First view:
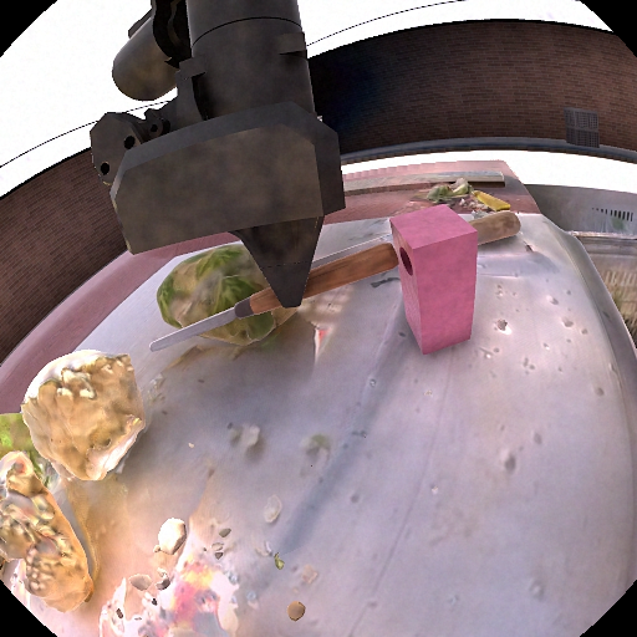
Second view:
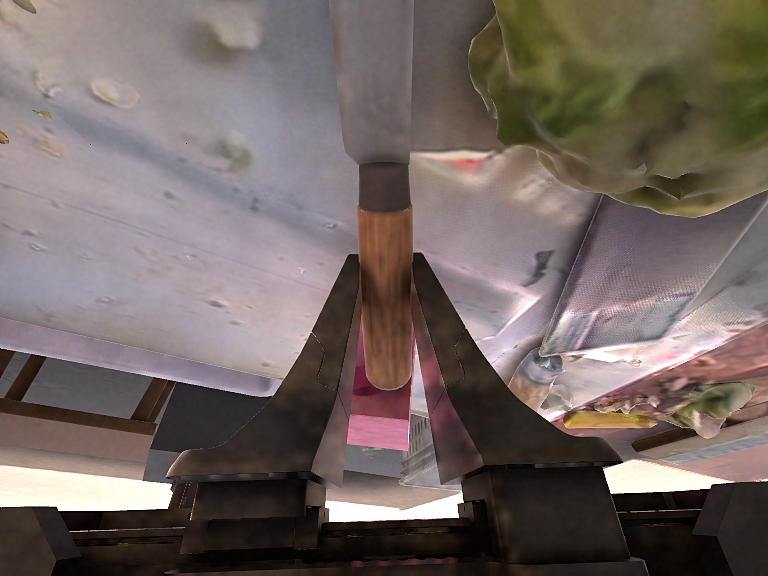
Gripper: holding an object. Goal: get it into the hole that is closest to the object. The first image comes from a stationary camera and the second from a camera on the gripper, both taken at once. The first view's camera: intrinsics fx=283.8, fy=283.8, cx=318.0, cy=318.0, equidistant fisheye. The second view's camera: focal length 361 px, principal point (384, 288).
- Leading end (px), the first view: (395, 252)
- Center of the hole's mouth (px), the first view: (406, 261)
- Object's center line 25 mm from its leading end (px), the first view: (357, 266)
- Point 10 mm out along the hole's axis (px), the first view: (390, 265)
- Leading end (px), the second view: (388, 378)
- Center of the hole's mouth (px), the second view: (364, 380)
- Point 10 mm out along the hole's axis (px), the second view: (363, 369)
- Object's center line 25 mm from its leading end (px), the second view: (387, 347)
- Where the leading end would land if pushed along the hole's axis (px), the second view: (388, 381)
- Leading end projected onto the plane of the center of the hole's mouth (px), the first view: (399, 251)
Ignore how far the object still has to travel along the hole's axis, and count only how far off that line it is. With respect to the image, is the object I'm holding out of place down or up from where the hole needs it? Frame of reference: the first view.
up
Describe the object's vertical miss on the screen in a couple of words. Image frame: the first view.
Too far up
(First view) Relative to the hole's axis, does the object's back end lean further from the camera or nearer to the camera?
Further
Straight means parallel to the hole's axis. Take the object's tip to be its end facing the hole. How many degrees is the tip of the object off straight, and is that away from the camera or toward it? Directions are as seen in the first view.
2°, toward the camera
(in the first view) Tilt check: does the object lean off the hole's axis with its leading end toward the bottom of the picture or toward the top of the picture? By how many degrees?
2° up
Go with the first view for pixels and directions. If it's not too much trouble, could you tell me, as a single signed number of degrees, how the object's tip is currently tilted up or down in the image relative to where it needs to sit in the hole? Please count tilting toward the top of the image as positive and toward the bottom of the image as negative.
+2°
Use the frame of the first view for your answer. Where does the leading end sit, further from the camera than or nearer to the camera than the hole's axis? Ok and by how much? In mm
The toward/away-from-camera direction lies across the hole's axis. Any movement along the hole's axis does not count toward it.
10.0 mm further
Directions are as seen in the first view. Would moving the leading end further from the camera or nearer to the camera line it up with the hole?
Nearer
